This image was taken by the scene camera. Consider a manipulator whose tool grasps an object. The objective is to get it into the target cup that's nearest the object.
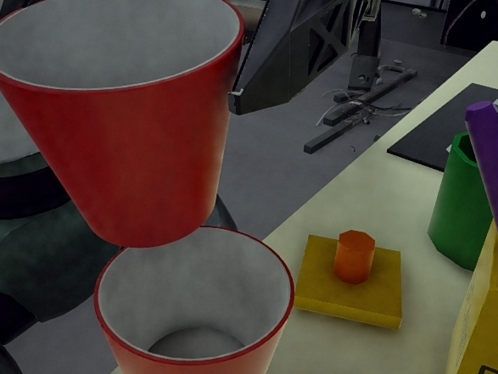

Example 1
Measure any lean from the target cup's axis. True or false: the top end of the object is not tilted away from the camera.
True

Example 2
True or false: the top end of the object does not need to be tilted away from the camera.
False

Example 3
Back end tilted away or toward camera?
toward

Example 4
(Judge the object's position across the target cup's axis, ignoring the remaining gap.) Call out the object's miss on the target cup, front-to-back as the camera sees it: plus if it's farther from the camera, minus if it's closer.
+13.7 mm

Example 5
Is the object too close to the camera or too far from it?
Too far

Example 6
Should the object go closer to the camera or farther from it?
Closer

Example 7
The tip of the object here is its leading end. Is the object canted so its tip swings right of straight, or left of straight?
Right

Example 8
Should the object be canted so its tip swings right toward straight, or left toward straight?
Left

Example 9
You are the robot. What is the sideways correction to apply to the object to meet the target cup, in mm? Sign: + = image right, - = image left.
+11.5 mm
